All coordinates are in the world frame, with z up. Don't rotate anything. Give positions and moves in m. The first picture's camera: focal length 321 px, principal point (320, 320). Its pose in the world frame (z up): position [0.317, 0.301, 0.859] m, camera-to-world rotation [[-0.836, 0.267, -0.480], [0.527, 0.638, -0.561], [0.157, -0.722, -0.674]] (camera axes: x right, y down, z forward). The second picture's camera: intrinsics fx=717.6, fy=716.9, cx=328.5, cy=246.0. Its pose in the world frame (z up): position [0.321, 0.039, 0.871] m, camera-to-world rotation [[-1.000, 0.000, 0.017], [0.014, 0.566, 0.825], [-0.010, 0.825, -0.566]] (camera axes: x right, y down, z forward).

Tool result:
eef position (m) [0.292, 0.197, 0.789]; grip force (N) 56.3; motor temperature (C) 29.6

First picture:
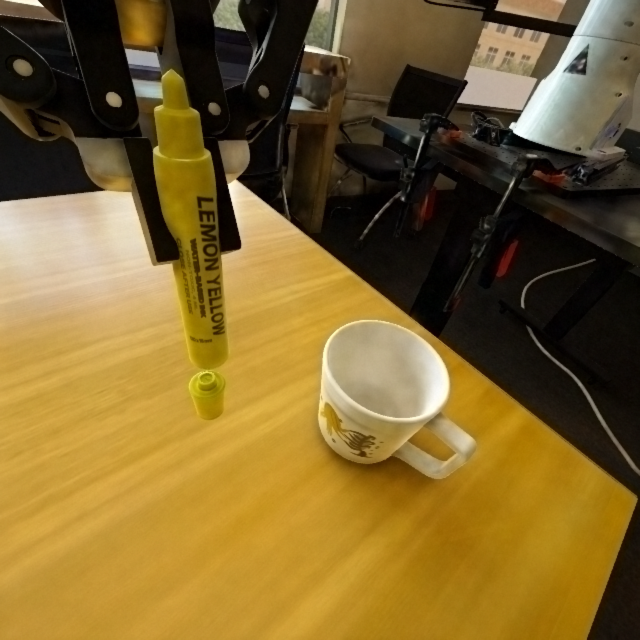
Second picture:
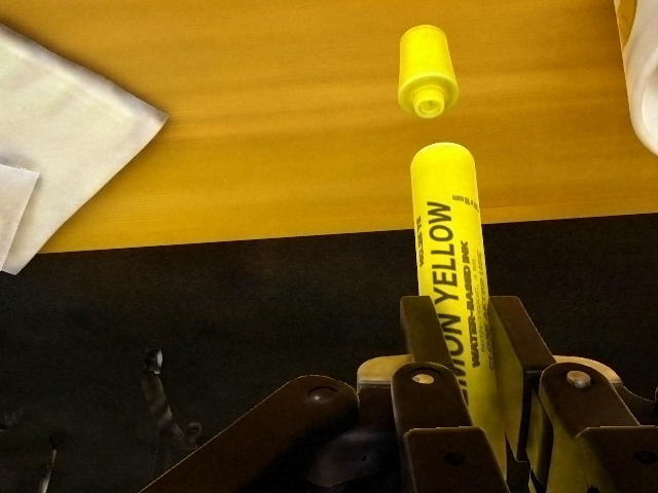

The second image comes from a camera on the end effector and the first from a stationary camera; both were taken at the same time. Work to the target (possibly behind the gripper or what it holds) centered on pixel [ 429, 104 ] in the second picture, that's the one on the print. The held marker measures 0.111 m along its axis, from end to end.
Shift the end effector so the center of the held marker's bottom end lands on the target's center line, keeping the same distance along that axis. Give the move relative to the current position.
[0.002, -0.002, 0.000]
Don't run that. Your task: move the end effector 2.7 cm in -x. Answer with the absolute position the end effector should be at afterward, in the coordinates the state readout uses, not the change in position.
[0.265, 0.197, 0.789]
